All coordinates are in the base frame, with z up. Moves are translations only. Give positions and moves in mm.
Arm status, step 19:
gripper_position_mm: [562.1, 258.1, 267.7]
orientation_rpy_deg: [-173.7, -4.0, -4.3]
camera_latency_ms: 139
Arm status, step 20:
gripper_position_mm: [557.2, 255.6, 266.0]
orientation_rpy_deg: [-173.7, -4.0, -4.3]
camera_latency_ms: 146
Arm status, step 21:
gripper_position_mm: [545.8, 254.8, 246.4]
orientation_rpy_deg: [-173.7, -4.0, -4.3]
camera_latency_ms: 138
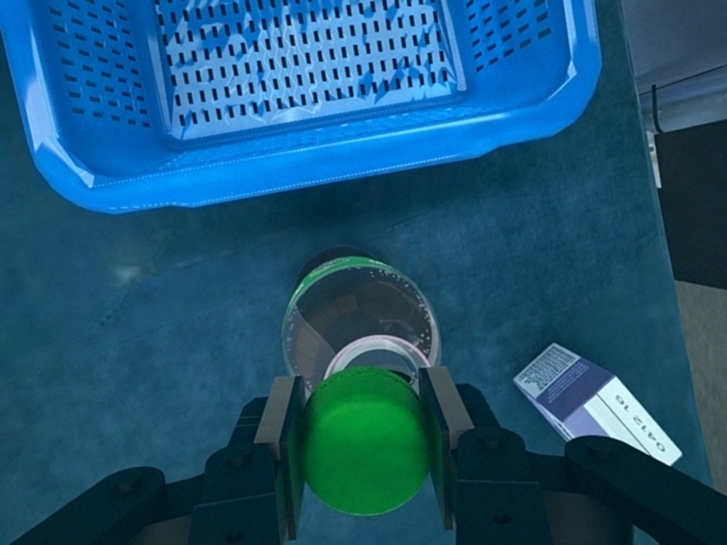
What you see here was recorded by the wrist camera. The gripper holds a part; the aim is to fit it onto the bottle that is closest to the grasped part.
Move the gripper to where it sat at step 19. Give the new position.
[562.1, 258.1, 267.7]
